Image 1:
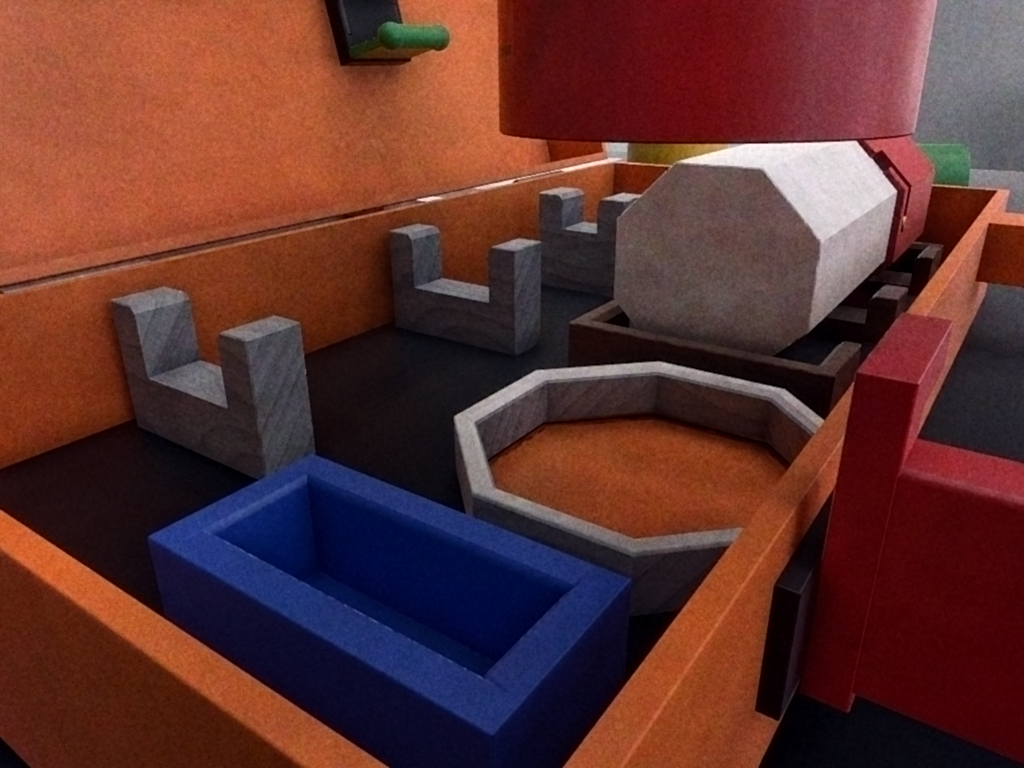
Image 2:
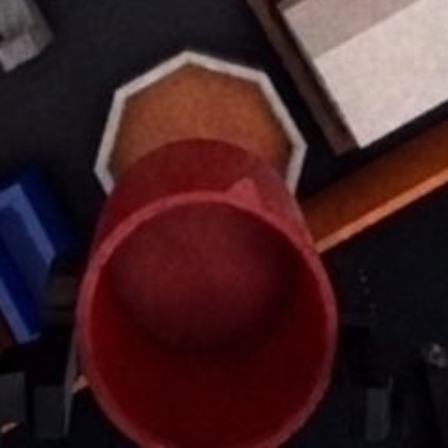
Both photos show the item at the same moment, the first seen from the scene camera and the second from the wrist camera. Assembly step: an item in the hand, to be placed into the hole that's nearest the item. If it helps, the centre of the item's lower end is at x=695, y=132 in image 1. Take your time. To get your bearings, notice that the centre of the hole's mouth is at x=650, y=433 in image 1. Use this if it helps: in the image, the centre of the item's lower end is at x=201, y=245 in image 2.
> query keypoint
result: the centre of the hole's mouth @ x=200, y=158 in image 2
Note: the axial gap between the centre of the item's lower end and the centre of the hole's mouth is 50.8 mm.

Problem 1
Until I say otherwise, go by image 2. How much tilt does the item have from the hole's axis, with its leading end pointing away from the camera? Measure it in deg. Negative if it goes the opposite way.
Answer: 2
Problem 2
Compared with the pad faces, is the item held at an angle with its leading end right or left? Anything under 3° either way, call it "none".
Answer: none
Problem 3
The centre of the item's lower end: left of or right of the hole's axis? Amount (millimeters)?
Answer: Left, 0.5 mm
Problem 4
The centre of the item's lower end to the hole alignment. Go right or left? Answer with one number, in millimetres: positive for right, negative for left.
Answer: 0.5
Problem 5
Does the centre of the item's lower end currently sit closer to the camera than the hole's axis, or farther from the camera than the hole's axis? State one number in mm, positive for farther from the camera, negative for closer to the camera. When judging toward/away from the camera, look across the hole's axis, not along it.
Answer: 6.2
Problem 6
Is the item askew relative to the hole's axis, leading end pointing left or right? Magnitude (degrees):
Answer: Left, 1°
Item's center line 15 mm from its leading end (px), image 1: x=703, y=15
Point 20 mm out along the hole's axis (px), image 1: x=657, y=325
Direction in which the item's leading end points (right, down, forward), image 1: [0.01, 0.93, 0.36]
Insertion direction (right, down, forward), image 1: [0.01, 0.92, 0.39]
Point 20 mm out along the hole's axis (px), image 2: x=200, y=180
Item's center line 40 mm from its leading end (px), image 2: x=205, y=321
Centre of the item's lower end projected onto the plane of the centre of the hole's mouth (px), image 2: x=199, y=177
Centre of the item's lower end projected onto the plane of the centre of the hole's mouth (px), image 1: x=669, y=448
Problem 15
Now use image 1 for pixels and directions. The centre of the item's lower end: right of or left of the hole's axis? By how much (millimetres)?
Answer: Right, 3.5 mm
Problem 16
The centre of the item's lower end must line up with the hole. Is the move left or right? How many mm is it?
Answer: Left, 3.5 mm
